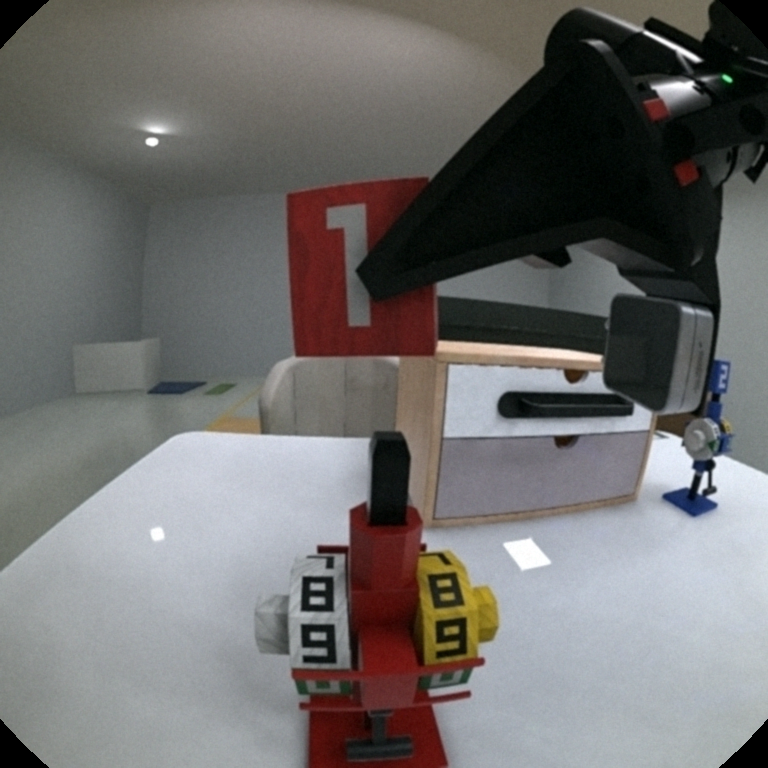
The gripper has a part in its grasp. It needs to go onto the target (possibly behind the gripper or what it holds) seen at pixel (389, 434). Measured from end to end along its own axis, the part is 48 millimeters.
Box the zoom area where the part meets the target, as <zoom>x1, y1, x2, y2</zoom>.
<zoom>230, 170, 530, 470</zoom>
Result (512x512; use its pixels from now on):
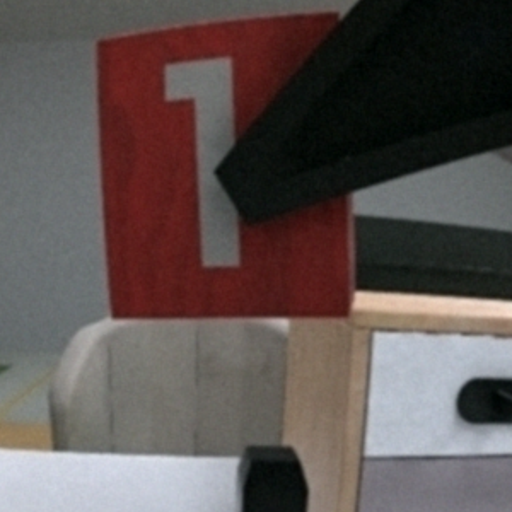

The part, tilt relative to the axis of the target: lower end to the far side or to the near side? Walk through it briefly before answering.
If it were straight, the part would be seen about 86° from end-on
It's seen about 80° from end-on
Its tail end leans 86 - 80 = 6° to the near side, so its lower end points to the far side
=> far side

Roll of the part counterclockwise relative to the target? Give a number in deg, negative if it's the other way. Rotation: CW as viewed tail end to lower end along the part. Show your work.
Across its lower end, its midline runs from (132, 310) to (352, 308)
Matched to the target, that would run from (124, 314) to (351, 304)
So it's rolled about 13° clockwise
=> -13

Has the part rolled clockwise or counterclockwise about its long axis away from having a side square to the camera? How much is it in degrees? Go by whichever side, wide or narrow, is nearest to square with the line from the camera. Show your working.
Across its lower end, its midline runs from (132, 310) to (352, 308)
Square to the camera, that would run from (124, 315) to (350, 303)
So it's rolled about 14° clockwise
=> clockwise, 14°

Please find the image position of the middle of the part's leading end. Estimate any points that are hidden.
(237, 308)

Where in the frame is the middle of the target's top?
(272, 452)

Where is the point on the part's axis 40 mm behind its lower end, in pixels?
(227, 79)

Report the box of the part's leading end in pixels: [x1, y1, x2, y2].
[110, 299, 355, 320]

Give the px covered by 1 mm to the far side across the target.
1.7

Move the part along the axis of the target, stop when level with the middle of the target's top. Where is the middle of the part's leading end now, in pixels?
(232, 449)

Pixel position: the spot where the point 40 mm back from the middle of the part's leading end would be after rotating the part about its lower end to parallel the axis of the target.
(247, 85)

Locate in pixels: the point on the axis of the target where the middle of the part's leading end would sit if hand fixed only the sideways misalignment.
(279, 310)

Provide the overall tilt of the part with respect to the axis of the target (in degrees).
7°
